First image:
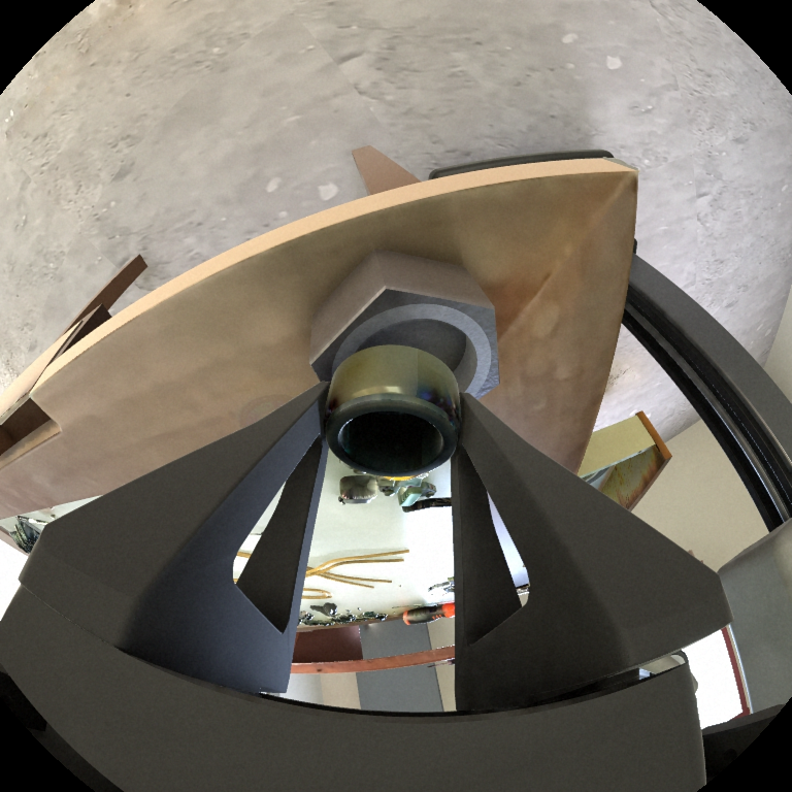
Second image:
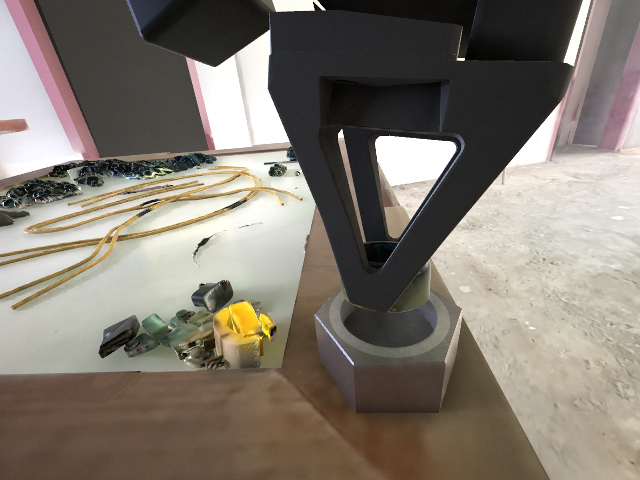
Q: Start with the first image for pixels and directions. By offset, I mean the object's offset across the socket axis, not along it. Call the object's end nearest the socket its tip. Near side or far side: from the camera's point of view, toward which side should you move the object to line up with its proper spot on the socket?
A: Near side
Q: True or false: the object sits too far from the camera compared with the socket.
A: True
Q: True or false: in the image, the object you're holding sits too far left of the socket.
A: True
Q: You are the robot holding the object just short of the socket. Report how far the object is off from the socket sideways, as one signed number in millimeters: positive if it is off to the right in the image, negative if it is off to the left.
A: -6.5 mm
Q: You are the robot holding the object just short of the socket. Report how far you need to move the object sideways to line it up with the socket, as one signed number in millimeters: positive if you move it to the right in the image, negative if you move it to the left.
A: +6.5 mm
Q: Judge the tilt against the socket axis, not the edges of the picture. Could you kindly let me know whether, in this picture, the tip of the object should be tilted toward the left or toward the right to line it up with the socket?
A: The tip should be tilted toward the left.
